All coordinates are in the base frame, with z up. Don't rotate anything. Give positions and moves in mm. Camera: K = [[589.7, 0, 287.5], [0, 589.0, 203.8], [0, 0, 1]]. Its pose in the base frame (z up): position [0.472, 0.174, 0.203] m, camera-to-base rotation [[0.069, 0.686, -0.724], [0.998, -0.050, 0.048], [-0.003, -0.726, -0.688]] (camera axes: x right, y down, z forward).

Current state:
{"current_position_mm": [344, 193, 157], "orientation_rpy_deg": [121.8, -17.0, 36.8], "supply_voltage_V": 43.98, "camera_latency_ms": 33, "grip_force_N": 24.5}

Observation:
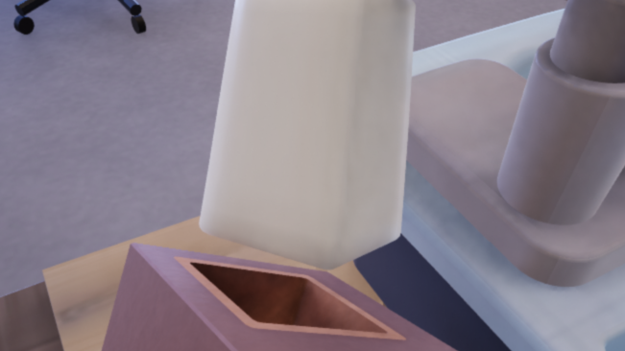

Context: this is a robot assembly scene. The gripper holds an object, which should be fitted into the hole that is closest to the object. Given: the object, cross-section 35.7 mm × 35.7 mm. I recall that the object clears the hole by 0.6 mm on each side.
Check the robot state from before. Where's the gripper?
[344, 193, 157]
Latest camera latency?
33 ms
